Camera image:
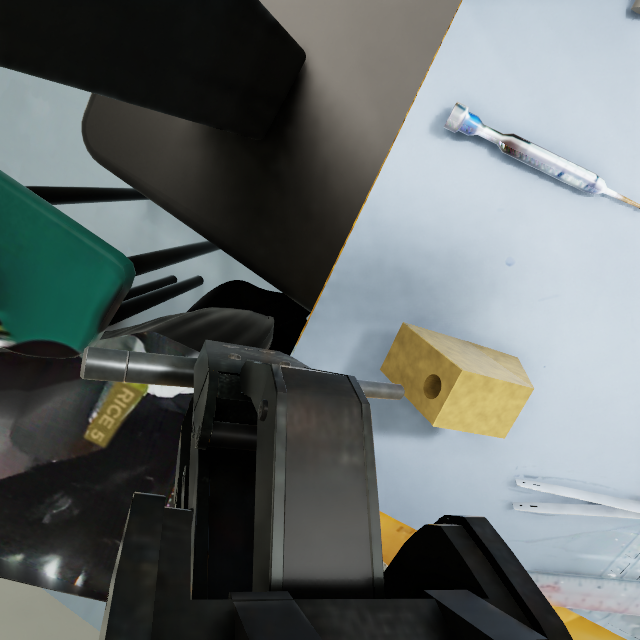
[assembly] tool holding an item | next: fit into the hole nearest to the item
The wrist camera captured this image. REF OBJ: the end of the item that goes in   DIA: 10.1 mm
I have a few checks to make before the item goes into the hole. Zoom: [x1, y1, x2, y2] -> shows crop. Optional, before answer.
[330, 330, 460, 460]
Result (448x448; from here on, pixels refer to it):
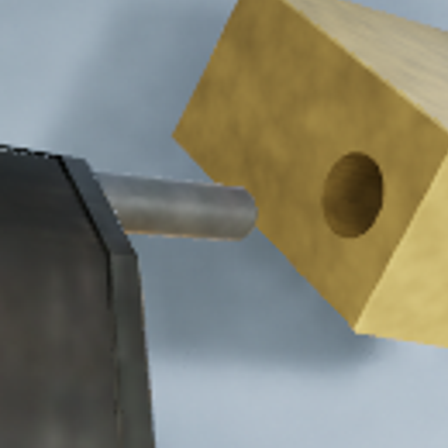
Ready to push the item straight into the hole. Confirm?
Not yet. Swing the item's back end 5° up in the image and 4° towards the camera, pivoting on its leading end. Shift the item 5.1 mm up in the image and 1.0 mm away from the camera. Then guide it straight in.
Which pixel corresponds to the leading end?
[244, 214]
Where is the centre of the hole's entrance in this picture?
[352, 195]
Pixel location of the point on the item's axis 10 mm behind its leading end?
[174, 207]
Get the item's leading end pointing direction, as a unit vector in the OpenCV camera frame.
[0.90, 0.14, 0.41]
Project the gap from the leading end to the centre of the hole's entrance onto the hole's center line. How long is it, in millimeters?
17.2 mm
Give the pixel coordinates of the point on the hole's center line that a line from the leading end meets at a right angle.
[247, 171]
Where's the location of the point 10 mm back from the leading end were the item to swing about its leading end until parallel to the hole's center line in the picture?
[178, 200]
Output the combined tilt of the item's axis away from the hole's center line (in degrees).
7
